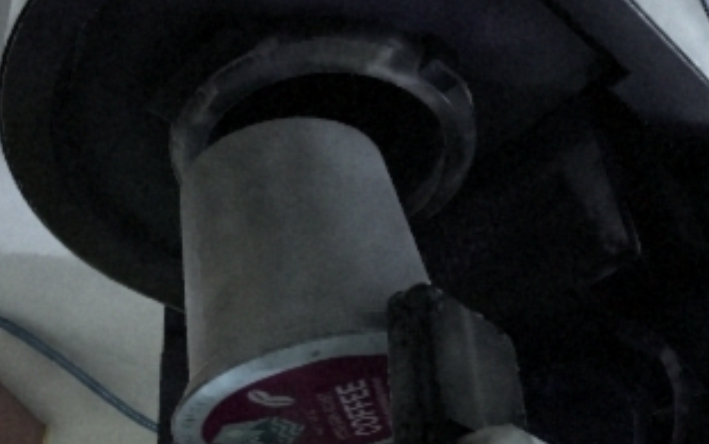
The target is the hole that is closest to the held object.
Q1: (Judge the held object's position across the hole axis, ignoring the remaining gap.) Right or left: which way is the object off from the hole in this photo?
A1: It's off to the left.
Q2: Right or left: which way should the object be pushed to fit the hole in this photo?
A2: It should be pushed to the right.
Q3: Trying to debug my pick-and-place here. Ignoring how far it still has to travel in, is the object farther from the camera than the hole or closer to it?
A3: Closer
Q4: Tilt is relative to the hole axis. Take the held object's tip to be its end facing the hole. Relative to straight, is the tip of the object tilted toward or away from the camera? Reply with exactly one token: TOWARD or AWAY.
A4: TOWARD
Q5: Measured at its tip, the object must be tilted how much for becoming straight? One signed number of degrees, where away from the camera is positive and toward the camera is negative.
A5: +7°
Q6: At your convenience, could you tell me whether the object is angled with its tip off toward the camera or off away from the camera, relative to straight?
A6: Toward
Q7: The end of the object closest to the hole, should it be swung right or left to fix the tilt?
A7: It should be swung right.
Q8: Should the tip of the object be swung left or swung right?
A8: It should be swung right.
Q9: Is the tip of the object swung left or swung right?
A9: It's swung left.
